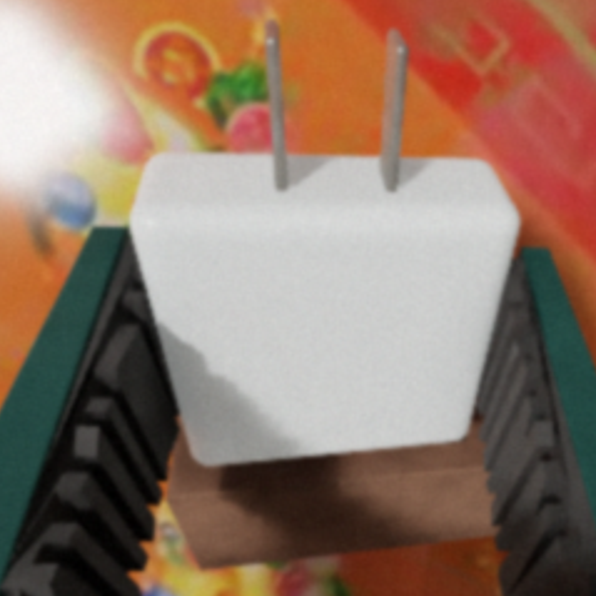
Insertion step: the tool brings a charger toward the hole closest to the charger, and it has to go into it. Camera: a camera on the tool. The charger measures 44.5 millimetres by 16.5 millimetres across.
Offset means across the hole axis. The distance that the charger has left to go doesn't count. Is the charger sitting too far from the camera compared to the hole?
No
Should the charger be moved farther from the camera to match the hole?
Yes
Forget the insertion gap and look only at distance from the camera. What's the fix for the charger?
Move it away from the camera.
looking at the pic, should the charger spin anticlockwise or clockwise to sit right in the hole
clockwise
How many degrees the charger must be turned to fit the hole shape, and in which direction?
2° clockwise
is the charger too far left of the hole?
yes
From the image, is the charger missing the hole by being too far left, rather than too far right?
Yes
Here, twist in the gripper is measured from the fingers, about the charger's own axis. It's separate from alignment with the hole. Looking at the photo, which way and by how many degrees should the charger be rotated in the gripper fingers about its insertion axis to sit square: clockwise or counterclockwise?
clockwise, 6°
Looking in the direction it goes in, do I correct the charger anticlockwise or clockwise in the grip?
clockwise
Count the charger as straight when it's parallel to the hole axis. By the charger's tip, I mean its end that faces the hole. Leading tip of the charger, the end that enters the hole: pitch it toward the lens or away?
Away
